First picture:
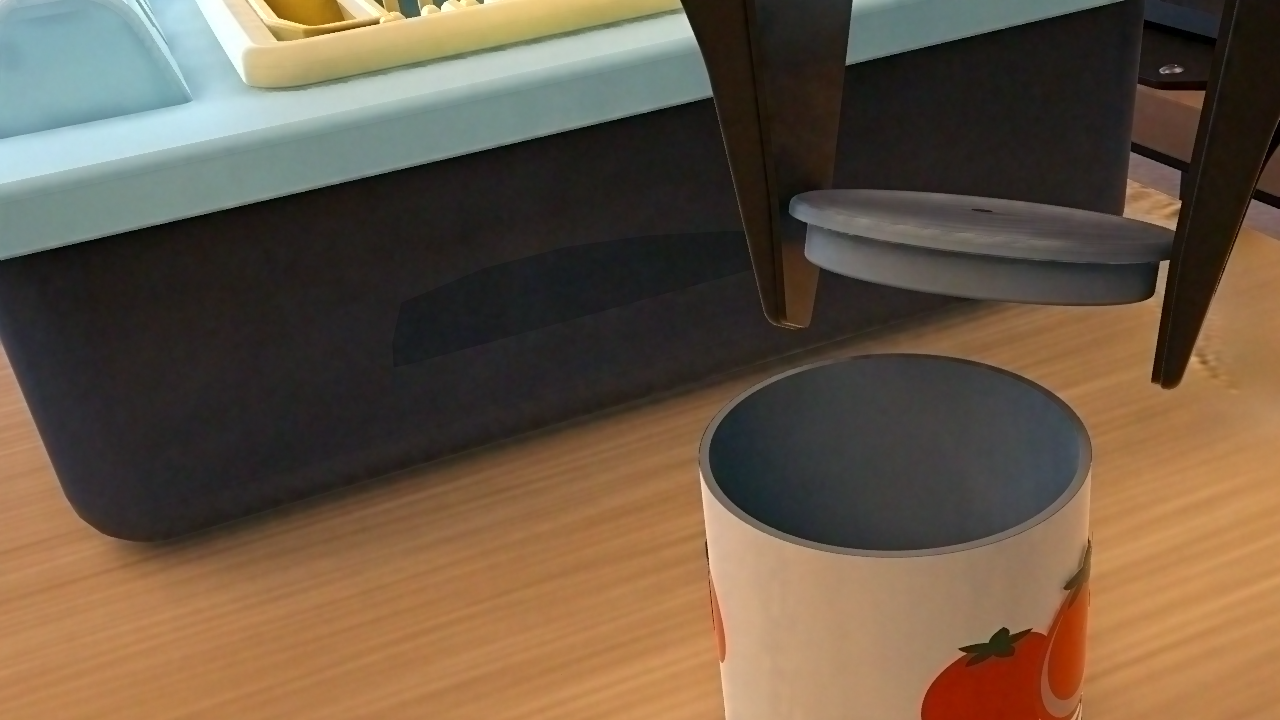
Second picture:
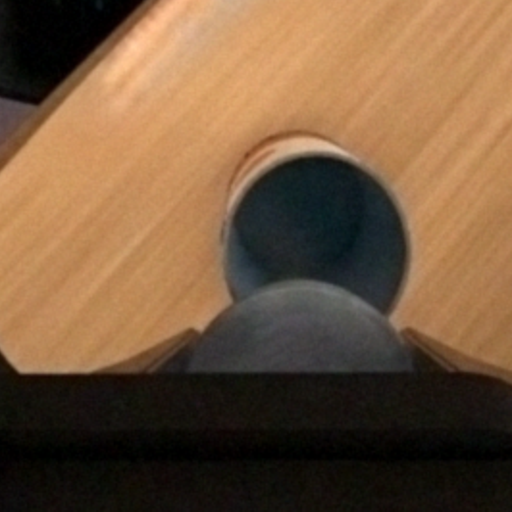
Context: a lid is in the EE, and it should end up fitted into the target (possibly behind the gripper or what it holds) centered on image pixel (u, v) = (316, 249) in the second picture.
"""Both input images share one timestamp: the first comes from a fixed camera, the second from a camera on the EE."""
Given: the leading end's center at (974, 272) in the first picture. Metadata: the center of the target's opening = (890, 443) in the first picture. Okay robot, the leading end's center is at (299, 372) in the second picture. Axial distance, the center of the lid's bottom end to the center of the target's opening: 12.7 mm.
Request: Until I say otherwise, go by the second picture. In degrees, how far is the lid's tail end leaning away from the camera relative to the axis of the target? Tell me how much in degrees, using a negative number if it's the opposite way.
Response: 16
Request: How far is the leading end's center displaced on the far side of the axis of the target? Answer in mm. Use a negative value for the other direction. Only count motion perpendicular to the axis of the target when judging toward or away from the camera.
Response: 18.3
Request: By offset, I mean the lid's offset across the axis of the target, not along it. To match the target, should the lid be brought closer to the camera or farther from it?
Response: Closer
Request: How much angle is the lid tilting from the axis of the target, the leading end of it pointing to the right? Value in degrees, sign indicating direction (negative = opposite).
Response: 8
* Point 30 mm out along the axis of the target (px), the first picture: (883, 199)
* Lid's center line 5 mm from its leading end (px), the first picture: (980, 231)
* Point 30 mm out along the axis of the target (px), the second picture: (334, 290)
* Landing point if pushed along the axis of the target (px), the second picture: (295, 347)
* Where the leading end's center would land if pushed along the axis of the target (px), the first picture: (974, 364)
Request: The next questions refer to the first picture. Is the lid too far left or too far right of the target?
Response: right
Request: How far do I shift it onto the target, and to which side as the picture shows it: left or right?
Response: 10.0 mm to the left
